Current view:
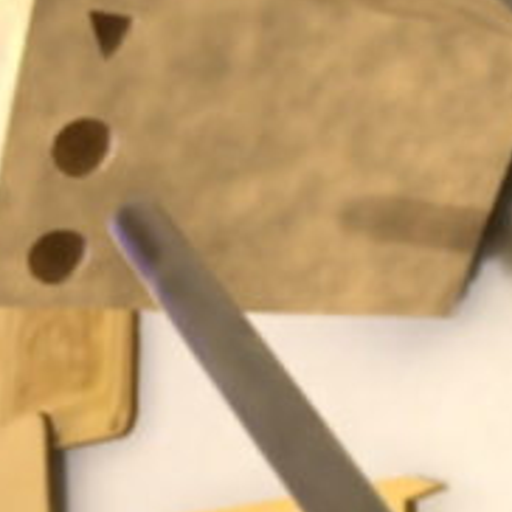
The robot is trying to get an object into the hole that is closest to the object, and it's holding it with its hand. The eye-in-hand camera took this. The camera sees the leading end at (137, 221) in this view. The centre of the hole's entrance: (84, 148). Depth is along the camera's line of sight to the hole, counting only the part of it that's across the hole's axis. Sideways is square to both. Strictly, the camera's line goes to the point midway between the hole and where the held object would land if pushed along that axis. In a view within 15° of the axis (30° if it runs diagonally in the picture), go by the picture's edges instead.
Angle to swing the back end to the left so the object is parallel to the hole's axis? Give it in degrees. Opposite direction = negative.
-1
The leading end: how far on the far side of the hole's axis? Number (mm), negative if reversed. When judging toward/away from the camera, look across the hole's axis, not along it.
5.9
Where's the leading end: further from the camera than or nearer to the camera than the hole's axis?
further
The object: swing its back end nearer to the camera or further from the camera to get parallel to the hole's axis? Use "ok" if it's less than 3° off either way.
ok
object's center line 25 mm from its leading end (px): (211, 324)
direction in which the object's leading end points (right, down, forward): [-0.51, -0.60, 0.62]
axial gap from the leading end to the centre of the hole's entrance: 11.9 mm
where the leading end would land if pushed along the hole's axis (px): (105, 179)
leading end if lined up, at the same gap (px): (115, 190)
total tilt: 1°
